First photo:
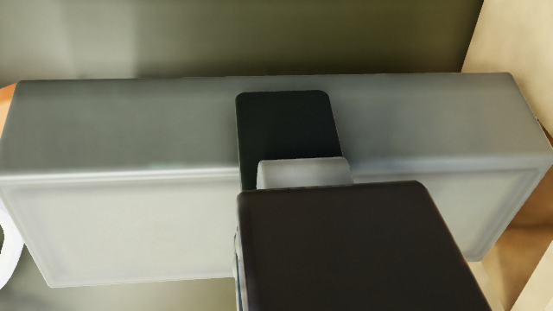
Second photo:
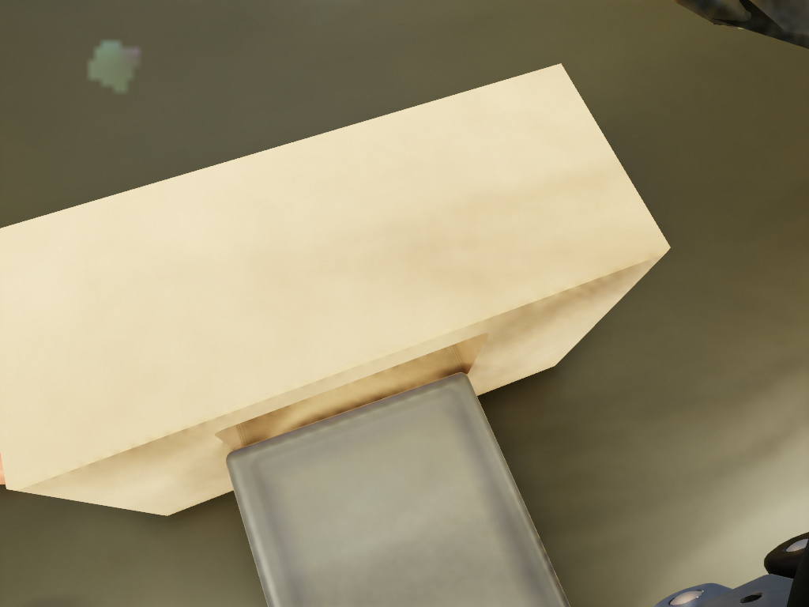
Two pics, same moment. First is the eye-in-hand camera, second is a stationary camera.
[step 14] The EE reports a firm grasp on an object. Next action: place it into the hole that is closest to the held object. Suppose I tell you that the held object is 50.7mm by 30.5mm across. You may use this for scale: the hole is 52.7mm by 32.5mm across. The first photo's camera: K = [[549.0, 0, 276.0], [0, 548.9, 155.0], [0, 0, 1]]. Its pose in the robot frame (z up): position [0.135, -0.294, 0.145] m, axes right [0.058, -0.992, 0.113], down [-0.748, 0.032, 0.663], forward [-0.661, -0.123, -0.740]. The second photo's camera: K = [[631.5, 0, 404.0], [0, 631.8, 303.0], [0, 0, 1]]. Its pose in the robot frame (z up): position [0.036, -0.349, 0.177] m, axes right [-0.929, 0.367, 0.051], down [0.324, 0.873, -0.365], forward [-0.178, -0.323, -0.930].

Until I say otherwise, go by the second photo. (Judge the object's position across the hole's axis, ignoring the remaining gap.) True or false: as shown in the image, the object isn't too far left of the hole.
False
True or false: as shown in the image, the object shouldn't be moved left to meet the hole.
True
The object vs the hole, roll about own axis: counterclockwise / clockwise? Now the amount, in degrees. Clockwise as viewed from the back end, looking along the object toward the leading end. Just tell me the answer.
clockwise, 9.2 degrees
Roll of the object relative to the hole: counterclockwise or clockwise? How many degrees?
clockwise, 9.2 degrees
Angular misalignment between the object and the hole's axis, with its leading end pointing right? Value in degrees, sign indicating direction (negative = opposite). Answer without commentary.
-0.3
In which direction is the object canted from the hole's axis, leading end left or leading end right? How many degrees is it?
left, 0.3 degrees
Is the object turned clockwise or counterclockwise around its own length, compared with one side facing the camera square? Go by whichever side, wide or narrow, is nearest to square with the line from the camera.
clockwise
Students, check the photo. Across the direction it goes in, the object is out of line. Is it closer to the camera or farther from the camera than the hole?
Farther
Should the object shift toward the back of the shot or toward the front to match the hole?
Toward the front
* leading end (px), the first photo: (496, 172)
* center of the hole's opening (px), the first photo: (514, 210)
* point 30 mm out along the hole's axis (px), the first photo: (408, 215)
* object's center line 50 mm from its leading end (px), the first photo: (323, 179)
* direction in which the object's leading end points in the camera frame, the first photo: [0.99, -0.03, 0.12]
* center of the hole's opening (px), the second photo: (359, 400)
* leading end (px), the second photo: (344, 425)
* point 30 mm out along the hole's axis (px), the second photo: (414, 548)
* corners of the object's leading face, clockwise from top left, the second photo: (222, 451), (467, 367), (432, 406), (231, 478)
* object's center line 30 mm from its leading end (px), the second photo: (395, 565)
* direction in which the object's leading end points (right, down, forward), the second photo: [-0.37, -0.87, 0.32]
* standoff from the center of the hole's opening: 1.7 mm
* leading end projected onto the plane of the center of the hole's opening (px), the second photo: (341, 418)
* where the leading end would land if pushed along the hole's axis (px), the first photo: (502, 172)
